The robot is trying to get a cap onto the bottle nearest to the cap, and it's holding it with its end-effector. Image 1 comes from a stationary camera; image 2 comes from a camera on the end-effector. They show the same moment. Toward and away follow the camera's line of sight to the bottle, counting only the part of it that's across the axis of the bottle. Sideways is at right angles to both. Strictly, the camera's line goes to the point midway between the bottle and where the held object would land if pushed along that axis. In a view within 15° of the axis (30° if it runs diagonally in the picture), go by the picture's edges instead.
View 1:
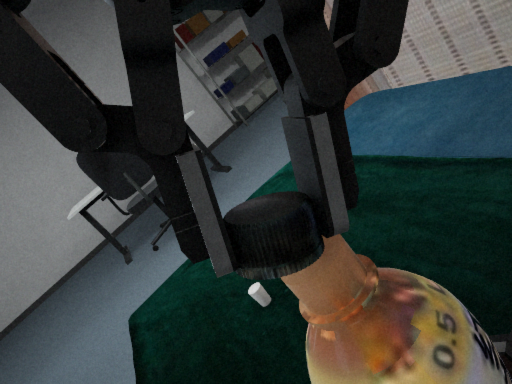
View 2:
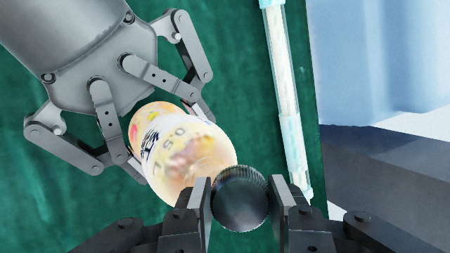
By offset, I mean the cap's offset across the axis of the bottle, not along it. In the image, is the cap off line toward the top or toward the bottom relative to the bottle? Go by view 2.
Toward the top

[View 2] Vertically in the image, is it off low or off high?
High

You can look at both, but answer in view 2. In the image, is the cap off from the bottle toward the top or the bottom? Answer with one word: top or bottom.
top

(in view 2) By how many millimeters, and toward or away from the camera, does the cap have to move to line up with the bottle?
3.6 mm toward the camera.

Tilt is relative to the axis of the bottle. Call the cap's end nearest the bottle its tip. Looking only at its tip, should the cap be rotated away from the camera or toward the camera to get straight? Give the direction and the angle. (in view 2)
Toward the camera, 16°

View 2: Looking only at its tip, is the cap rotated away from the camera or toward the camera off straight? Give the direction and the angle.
Away from the camera, 16°

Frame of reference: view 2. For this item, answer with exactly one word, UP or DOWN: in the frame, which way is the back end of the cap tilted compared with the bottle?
DOWN

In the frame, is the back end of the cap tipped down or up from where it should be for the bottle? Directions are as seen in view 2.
down

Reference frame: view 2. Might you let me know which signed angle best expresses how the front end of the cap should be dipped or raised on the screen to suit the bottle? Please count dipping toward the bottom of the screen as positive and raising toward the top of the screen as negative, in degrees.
+18°
